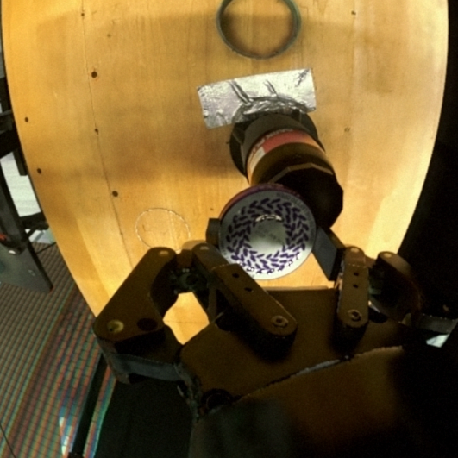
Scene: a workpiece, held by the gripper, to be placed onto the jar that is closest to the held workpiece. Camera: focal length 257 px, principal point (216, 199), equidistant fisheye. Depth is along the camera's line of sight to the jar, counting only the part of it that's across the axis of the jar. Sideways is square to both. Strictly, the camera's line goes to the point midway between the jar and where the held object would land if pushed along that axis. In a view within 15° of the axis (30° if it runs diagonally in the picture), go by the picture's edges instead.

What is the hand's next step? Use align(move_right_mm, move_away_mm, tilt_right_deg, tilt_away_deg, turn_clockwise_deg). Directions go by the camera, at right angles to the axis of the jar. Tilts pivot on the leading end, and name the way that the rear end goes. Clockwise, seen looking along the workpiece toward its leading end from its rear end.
align(29.7, -0.8, -7, 11, 0)

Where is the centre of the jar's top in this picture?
(304, 207)

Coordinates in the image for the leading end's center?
(266, 232)

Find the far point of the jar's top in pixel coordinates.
(311, 239)

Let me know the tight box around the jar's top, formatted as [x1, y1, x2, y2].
[261, 167, 343, 241]

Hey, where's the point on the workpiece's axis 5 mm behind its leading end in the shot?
(267, 235)

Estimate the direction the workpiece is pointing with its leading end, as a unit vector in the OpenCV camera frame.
[0.02, -0.30, 0.95]

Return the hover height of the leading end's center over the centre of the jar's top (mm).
13.8 mm

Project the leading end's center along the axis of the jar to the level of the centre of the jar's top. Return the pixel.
(264, 220)

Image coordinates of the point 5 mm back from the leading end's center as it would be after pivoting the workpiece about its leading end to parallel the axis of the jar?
(266, 237)

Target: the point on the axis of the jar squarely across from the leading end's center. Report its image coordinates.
(309, 218)

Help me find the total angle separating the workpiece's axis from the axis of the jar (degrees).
13°
